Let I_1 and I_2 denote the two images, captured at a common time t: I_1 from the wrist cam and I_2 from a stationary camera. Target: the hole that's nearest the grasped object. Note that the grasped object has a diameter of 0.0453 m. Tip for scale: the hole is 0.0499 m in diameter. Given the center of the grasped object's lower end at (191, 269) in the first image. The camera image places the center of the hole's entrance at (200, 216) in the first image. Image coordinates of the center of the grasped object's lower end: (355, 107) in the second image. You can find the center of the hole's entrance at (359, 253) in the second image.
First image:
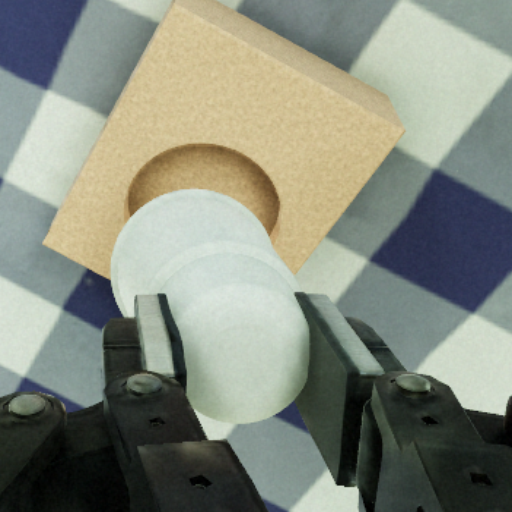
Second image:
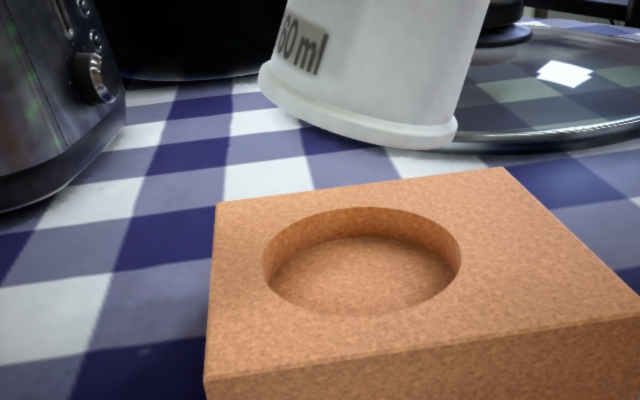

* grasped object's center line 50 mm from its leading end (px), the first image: (223, 325)
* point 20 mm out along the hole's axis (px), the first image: (197, 246)
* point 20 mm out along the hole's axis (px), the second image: (355, 181)
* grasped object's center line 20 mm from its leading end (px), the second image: (382, 18)
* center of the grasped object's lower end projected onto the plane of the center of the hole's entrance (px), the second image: (363, 249)
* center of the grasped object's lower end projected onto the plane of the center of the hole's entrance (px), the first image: (198, 210)
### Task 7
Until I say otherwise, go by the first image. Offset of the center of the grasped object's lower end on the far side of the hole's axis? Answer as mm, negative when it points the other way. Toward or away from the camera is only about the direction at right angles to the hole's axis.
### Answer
-2
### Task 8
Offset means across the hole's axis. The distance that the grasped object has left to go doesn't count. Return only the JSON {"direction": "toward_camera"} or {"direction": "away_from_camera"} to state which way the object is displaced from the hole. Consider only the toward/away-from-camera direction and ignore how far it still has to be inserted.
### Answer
{"direction": "toward_camera"}
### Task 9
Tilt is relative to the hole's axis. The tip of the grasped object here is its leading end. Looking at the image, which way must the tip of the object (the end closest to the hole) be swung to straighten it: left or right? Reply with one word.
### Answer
right
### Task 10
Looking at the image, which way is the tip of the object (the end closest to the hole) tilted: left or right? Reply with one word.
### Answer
left
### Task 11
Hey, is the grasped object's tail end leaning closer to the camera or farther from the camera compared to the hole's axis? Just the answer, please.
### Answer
closer
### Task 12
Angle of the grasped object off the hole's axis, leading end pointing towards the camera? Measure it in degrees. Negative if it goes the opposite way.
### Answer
-17
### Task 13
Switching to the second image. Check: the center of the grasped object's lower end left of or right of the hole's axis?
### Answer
right
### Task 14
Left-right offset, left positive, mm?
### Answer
-1 mm
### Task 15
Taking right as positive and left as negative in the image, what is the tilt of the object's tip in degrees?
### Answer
-19°
